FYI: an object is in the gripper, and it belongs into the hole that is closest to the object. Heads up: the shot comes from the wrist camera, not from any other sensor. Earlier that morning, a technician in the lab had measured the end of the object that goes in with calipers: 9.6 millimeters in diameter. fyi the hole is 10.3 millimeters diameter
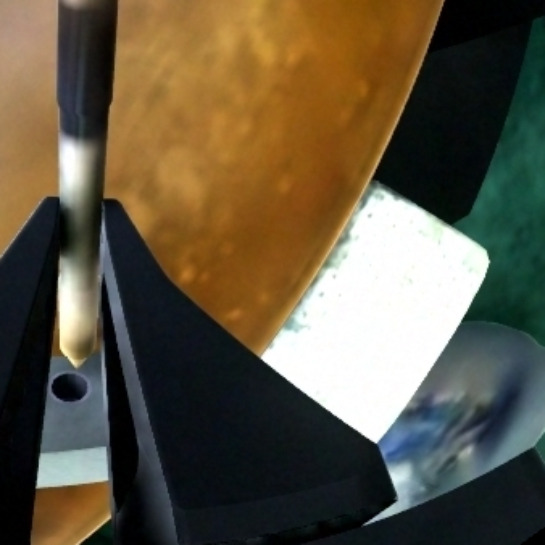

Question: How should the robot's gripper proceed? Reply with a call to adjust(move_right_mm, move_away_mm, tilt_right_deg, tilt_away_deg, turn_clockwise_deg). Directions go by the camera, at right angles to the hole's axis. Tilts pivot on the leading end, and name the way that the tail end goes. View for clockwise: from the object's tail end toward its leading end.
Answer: adjust(-2.2, -6.1, -1, 0, 0)
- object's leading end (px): (77,366)
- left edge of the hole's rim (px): (51,387)
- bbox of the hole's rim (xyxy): [51, 373, 87, 401]
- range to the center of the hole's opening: 16.3 cm
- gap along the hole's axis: 3 mm
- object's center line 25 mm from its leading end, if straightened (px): (76,324)
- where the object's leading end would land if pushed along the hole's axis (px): (77,370)
